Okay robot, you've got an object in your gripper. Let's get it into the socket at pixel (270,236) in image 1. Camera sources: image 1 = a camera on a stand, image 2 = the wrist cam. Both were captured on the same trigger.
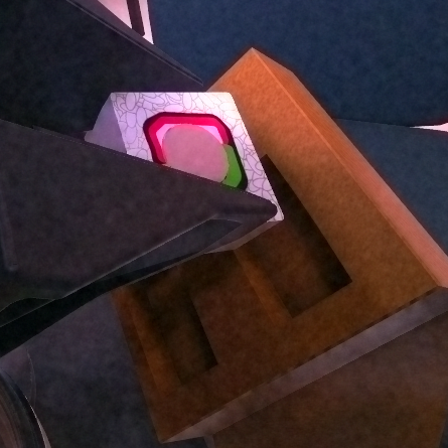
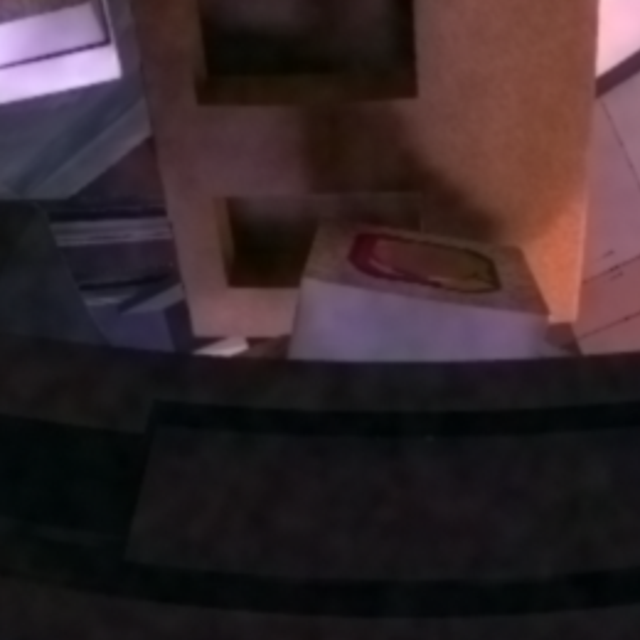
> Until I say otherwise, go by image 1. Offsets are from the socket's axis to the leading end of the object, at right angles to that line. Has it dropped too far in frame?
No
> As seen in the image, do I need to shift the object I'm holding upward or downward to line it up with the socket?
downward
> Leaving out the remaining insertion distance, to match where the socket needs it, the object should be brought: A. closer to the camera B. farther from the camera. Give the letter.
A
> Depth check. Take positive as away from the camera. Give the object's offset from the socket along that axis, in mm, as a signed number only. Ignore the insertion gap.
+10
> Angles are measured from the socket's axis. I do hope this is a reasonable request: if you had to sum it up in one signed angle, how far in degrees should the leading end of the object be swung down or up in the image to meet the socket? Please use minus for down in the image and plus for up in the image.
-18°
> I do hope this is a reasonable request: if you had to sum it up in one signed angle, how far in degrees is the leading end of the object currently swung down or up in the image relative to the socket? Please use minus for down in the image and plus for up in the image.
+18°
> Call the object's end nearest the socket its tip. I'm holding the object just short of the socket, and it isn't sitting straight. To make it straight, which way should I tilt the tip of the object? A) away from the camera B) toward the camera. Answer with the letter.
A
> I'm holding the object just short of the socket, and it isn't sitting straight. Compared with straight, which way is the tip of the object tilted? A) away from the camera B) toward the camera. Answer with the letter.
B
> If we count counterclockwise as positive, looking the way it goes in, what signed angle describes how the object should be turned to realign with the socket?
13°
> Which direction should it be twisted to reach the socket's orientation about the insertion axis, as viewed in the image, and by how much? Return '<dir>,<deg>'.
counterclockwise,13
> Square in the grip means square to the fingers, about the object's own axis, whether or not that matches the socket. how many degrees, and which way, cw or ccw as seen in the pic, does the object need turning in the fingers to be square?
10° ccw
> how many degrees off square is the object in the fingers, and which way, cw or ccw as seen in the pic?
10° cw
